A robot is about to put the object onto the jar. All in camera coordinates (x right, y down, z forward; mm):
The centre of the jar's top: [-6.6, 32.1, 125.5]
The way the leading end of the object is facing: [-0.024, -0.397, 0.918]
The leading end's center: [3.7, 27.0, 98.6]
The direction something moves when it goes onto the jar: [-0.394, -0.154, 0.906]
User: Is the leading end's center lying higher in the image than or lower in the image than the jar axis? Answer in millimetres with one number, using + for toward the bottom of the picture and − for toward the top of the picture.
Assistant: -9.5
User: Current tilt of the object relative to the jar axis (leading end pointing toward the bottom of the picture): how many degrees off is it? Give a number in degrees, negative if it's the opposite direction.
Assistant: -13.8
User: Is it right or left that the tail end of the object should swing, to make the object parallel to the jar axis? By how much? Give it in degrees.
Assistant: 21.2° right
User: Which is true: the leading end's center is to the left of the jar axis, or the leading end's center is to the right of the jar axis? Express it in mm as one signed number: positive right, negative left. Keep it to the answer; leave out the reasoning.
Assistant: -0.6
